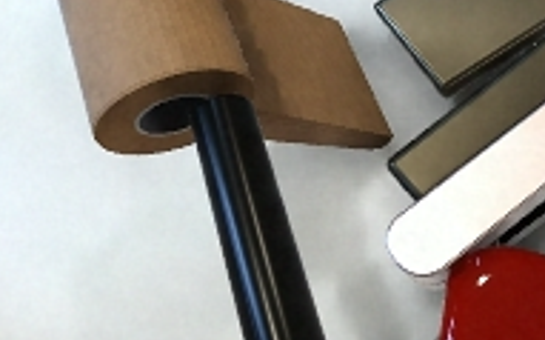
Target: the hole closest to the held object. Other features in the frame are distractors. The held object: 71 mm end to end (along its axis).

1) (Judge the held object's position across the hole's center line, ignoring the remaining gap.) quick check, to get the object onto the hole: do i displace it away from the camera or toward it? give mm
away from the camera, 3.4 mm
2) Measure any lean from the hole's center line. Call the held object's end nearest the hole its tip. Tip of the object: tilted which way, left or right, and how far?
4° to the right
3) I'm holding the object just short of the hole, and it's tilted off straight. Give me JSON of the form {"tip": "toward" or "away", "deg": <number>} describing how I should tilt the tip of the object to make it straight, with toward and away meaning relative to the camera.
{"tip": "toward", "deg": 5}
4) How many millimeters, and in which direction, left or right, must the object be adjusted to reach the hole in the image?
6.1 mm, left
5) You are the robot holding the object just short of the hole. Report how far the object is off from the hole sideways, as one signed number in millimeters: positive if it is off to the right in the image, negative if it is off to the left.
+6.1 mm
